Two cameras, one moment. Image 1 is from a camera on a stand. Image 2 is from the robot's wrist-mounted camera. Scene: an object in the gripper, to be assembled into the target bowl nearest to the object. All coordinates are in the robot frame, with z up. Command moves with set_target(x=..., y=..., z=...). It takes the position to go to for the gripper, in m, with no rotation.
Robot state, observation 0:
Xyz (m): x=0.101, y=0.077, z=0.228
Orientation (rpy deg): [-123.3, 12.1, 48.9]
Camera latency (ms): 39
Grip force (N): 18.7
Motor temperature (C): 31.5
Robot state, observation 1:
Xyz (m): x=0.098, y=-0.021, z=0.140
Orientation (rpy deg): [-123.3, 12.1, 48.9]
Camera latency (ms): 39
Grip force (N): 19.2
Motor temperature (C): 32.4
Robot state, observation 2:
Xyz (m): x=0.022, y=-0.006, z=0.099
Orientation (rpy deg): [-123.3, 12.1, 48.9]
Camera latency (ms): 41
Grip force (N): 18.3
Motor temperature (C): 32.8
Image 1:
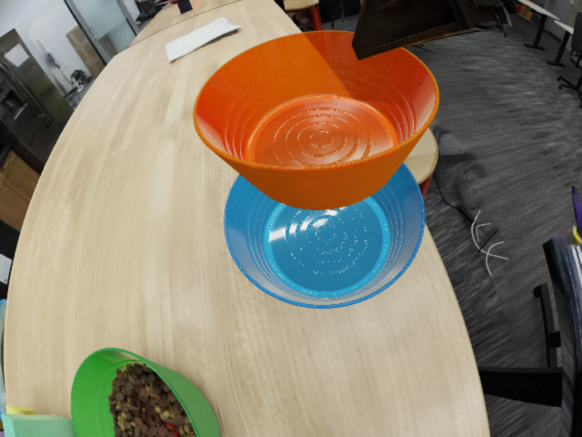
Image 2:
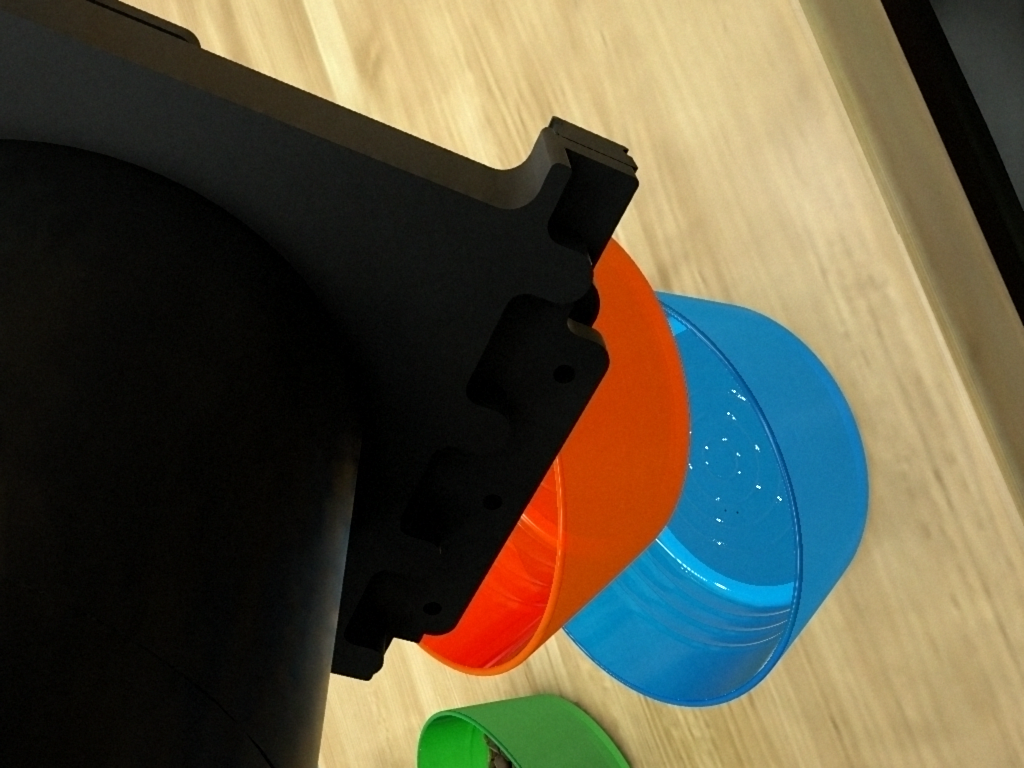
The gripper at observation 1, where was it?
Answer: x=0.098, y=-0.021, z=0.140
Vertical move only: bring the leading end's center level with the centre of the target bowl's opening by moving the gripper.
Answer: set_target(x=0.022, y=-0.006, z=0.086)
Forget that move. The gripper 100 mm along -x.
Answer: set_target(x=-0.078, y=-0.006, z=0.099)
